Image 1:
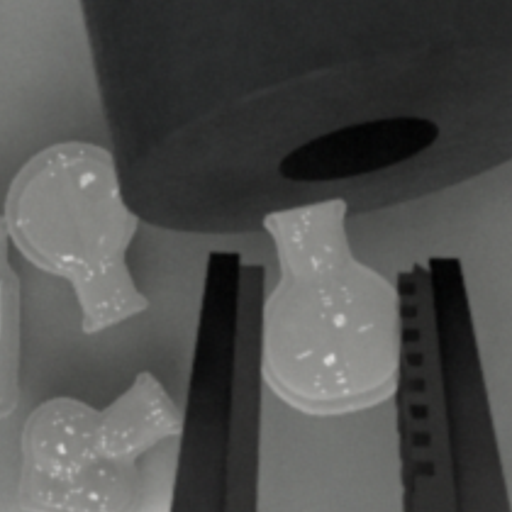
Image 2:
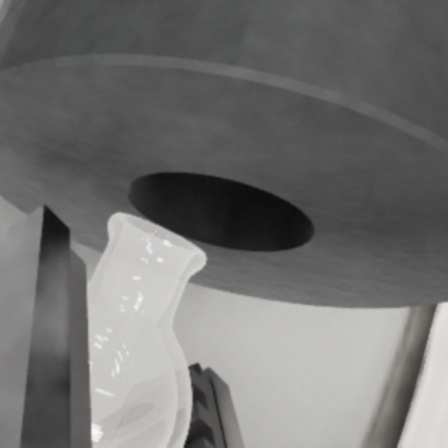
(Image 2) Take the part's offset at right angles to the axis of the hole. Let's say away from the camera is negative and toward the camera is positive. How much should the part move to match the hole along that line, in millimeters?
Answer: -6.8 mm

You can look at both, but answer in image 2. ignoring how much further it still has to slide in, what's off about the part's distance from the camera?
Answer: it's too close

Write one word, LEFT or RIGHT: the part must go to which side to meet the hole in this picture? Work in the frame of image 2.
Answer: RIGHT

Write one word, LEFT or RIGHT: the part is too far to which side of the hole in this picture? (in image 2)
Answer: LEFT

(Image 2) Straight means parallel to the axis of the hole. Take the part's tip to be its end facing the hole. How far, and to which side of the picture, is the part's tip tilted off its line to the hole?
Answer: 10° to the right

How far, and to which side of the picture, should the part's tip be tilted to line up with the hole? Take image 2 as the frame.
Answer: 10° to the left

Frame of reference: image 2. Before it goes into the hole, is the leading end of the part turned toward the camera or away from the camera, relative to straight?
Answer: toward

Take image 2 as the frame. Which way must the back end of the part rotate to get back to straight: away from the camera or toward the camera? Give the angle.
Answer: Toward the camera, 11°

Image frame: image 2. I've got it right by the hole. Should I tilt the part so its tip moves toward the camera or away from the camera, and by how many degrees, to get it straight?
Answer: Tip away from the camera, 11°
